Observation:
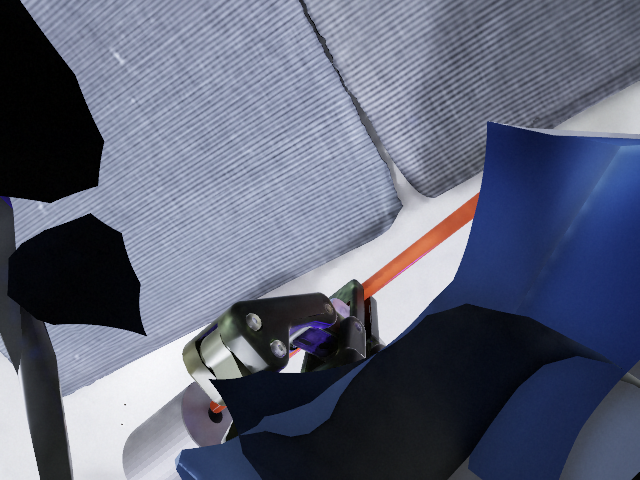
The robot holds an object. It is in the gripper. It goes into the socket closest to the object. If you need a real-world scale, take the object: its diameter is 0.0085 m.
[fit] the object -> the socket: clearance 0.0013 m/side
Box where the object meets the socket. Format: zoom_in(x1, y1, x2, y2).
zoom_in(170, 350, 270, 450)
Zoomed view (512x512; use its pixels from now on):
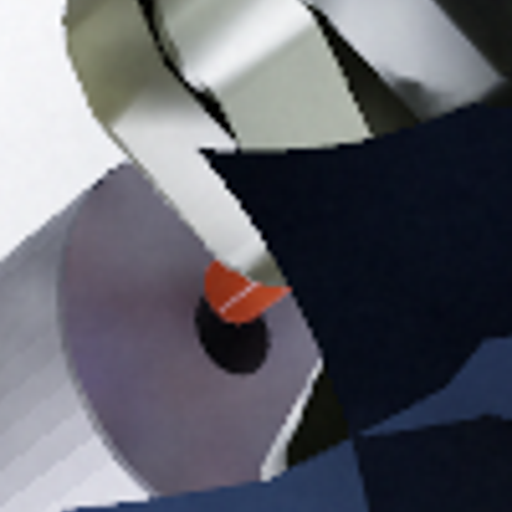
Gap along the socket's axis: 1.5 mm

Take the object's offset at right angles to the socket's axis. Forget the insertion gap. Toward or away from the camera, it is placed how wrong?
Too far away from the camera
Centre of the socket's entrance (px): [232, 330]
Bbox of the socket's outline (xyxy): [195, 285, 269, 375]
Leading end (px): [231, 290]

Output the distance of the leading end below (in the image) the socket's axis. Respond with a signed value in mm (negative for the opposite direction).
-3.9
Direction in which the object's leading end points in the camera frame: [-0.73, 0.62, 0.29]
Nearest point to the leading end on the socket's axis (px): [240, 324]
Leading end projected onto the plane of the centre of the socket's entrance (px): [223, 296]

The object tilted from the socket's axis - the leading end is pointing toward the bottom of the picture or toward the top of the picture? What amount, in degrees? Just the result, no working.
0 deg
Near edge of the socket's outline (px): [204, 351]
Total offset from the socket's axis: 4.2 mm
